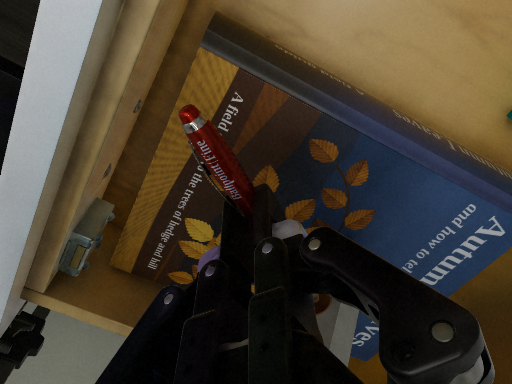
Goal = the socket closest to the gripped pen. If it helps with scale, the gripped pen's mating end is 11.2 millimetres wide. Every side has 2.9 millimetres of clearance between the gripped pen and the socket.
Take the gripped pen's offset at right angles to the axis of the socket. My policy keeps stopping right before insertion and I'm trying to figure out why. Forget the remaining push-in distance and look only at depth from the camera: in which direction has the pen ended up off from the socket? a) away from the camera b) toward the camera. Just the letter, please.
b
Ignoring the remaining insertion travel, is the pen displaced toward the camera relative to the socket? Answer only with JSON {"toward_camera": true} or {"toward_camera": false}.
{"toward_camera": true}
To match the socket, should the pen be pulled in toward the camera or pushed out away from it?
Pushed out
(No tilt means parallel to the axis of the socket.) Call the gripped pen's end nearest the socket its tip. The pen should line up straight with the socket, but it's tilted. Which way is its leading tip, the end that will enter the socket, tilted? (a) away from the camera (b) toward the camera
a
